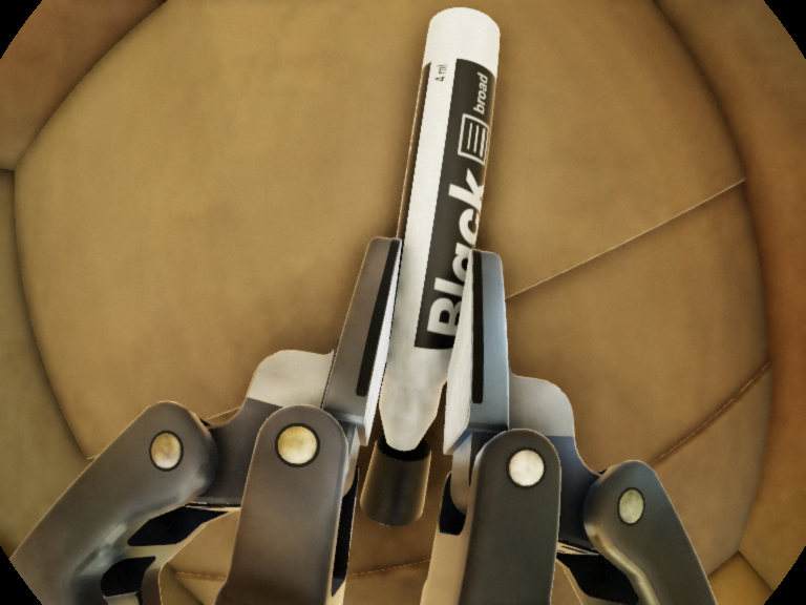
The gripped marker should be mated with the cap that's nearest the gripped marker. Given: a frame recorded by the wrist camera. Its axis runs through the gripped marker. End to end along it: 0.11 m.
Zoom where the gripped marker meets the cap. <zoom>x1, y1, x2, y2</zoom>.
<zoom>270, 260, 520, 510</zoom>
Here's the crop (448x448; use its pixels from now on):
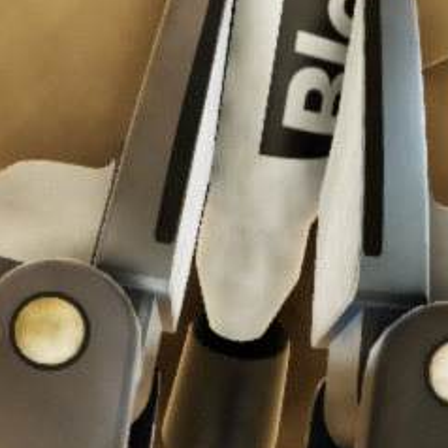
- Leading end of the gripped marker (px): [236, 325]
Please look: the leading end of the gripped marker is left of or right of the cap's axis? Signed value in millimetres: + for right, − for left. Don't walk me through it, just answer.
-1
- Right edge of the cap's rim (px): [288, 341]
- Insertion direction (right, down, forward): [-0.16, 0.98, 0.13]
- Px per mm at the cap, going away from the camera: 3.4
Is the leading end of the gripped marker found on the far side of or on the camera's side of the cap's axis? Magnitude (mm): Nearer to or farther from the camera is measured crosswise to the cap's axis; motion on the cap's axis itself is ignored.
3 mm to the camera's side
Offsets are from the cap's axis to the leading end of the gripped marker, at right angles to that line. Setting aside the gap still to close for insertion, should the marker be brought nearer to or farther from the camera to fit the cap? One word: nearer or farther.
farther
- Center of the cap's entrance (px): [240, 333]
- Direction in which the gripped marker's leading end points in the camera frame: [-0.15, 0.98, 0.15]
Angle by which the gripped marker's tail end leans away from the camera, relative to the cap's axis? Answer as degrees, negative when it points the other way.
-1
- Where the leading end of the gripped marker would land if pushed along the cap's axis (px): [233, 341]
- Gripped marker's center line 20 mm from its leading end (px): [259, 199]
